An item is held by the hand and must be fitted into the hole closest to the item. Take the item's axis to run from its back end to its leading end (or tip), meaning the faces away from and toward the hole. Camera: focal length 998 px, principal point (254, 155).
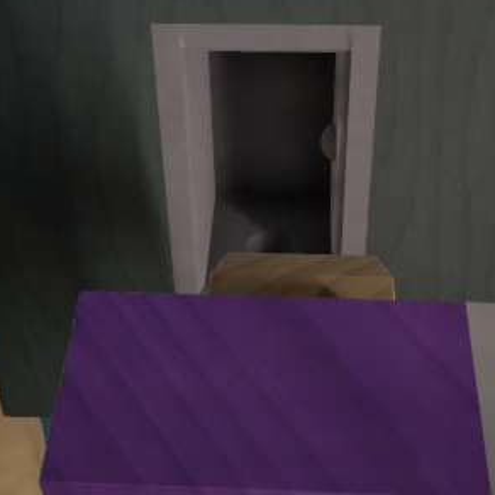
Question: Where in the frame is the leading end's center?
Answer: (298, 358)

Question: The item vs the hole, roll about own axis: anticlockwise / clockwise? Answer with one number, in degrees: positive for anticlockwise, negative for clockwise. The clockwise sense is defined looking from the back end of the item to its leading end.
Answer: 0

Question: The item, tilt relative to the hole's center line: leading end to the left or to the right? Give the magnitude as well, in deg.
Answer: 0 degrees

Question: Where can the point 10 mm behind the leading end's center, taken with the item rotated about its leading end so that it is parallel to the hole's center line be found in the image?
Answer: (297, 430)

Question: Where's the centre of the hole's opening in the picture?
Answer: (267, 183)

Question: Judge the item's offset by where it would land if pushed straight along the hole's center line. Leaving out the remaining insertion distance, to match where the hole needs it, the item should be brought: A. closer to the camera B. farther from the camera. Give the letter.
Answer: A

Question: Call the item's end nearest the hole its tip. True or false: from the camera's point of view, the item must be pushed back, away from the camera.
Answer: False

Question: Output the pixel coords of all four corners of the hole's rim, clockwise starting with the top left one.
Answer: (184, 50), (348, 53), (336, 294), (200, 291)

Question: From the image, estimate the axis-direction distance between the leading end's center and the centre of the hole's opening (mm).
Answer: 29

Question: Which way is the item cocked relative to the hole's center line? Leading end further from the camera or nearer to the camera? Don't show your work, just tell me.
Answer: nearer

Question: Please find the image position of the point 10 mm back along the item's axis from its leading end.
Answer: (297, 436)

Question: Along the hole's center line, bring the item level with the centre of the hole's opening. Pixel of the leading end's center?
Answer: (301, 198)

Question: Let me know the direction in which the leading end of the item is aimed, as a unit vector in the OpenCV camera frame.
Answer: [0.05, -0.69, 0.72]

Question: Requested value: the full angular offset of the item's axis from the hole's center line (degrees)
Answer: 6
